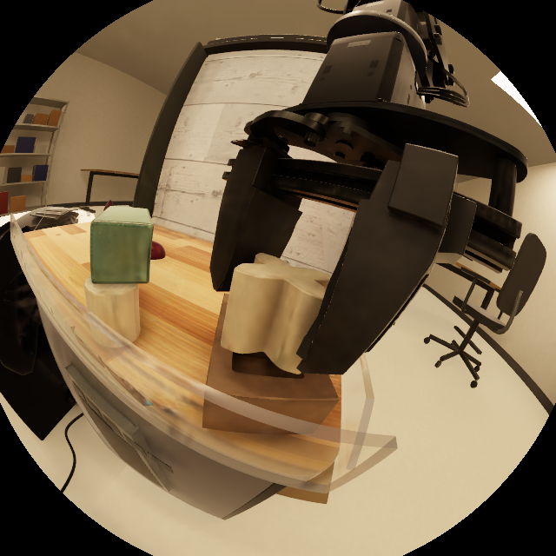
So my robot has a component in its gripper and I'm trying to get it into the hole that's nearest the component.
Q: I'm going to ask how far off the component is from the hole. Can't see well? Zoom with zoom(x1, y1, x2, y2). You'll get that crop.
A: zoom(150, 230, 350, 430)
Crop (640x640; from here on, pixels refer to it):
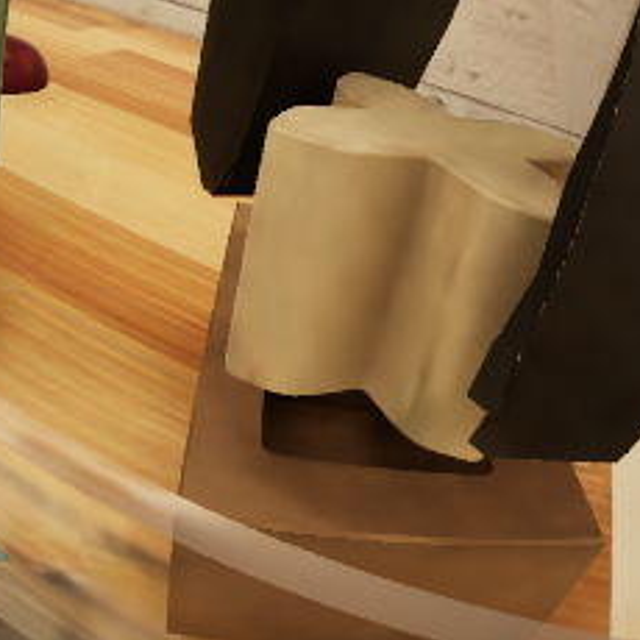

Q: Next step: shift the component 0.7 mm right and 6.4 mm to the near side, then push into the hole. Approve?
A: Not yet. That move goes the wrong way. Roll the component 20° counterclockwise, as seen from its upper end. Move the component 0.7 mm right and 6.4 mm to the far side. Then slide it straight in.

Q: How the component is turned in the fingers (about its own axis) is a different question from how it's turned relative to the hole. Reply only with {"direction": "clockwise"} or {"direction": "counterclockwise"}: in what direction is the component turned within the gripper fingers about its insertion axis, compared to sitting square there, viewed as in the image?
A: {"direction": "counterclockwise"}

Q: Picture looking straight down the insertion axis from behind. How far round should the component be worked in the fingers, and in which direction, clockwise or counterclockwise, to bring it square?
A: 33° clockwise

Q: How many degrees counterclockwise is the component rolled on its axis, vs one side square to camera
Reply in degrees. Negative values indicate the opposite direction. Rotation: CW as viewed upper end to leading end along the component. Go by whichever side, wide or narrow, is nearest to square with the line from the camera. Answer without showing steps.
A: -4

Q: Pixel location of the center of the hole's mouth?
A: (372, 392)

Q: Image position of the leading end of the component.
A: (379, 351)

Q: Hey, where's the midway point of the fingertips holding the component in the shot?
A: (393, 279)

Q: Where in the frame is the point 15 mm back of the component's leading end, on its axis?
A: (418, 226)

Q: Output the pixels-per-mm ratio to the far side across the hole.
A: 5.2

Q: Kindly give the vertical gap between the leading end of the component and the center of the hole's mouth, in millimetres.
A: 10.6 mm

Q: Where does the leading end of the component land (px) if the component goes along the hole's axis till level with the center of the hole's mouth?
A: (355, 423)
